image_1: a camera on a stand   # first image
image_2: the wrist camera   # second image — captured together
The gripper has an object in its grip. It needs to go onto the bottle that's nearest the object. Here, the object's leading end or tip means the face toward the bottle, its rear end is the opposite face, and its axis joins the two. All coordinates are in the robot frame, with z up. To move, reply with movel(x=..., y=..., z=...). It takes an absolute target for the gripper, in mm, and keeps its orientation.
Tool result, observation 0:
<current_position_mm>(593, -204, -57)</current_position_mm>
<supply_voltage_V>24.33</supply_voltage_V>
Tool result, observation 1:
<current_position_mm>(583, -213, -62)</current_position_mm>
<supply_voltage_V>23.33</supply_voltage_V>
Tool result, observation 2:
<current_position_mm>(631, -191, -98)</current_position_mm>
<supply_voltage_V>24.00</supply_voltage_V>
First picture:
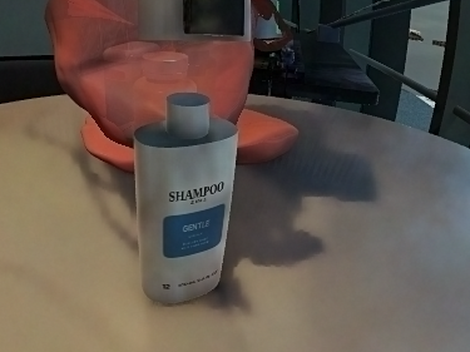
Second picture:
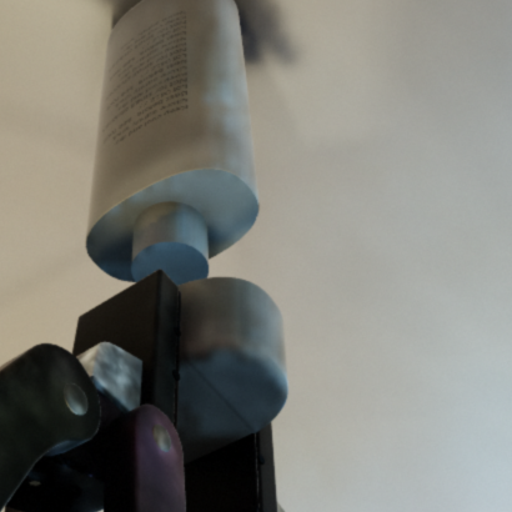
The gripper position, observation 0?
(593, -204, -57)
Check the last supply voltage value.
24.00 V
